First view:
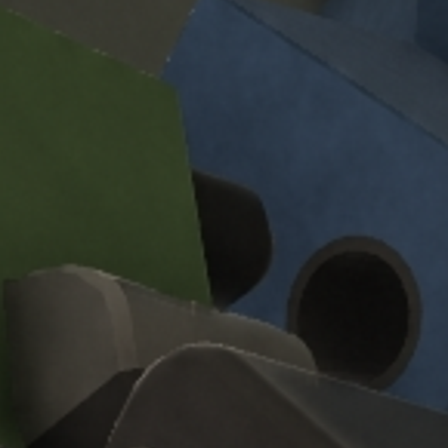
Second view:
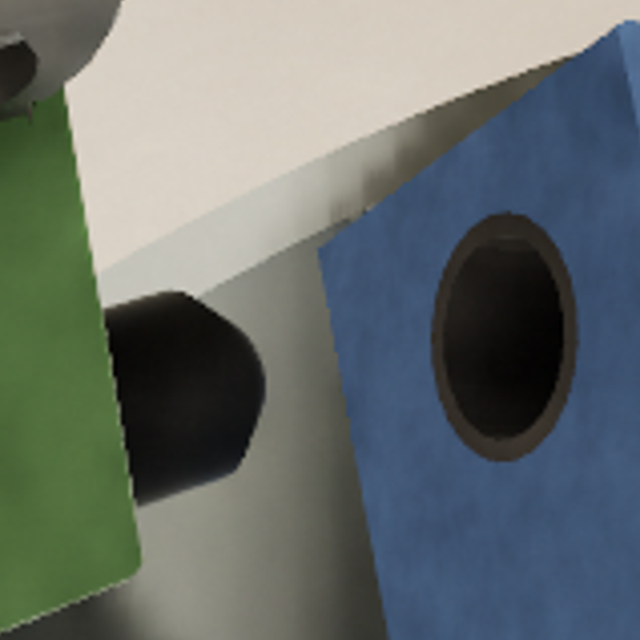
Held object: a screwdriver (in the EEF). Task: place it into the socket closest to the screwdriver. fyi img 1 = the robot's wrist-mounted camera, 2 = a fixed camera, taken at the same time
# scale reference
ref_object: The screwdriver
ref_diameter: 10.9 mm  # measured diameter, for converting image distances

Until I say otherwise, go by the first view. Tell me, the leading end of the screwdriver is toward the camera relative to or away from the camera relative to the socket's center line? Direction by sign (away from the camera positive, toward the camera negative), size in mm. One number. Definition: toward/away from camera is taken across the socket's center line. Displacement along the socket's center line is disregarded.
-1

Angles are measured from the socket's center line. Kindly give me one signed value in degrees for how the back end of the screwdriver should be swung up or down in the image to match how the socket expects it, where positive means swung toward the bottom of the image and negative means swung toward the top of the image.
+8°

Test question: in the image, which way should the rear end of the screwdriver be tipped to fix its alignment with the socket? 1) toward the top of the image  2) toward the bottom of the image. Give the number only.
2

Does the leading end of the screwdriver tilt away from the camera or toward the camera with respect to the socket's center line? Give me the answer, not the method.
Toward

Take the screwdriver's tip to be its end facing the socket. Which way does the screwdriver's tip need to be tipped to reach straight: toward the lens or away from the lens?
Away from the lens, by 14°.
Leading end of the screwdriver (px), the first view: (251, 256)
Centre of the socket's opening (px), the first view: (352, 317)
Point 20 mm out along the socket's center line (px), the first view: (208, 301)
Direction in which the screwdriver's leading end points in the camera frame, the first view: [0.80, 0.26, 0.55]
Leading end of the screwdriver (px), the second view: (233, 371)
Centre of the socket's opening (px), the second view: (501, 337)
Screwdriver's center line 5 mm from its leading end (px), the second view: (161, 394)
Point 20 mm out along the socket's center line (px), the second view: (207, 329)
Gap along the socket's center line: 16 mm
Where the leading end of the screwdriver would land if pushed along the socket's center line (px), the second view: (466, 375)
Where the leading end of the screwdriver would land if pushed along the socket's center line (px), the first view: (366, 273)

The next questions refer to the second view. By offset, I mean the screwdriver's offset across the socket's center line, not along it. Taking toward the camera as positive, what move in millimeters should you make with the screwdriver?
3 mm

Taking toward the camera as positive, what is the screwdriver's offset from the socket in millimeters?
-3 mm
